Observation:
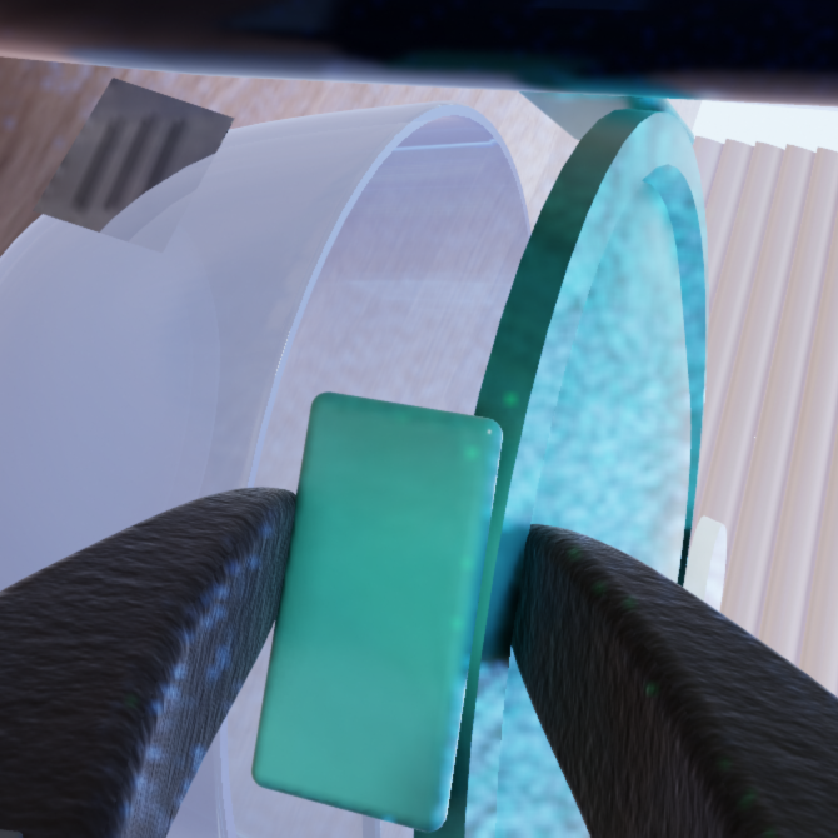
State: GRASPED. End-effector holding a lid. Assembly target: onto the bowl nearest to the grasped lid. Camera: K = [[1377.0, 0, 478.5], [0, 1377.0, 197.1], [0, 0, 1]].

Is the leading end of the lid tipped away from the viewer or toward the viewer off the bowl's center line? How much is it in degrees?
1° away
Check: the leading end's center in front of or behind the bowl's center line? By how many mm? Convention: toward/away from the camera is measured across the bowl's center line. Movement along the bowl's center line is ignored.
6.5 mm in front
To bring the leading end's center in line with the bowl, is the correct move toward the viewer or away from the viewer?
away
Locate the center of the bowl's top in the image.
(420, 507)
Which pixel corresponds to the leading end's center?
(476, 536)
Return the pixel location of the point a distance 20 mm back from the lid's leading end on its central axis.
(595, 560)
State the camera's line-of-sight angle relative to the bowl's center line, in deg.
72
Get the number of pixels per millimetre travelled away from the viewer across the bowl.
1.8
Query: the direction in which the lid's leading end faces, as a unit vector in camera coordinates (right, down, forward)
[-0.94, -0.11, 0.32]
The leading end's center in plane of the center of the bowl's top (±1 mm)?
no
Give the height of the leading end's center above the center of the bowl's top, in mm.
12.5
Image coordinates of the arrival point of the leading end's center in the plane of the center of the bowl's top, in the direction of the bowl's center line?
(405, 522)
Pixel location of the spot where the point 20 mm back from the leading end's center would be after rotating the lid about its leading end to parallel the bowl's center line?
(596, 560)
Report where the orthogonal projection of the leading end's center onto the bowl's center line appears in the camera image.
(490, 520)
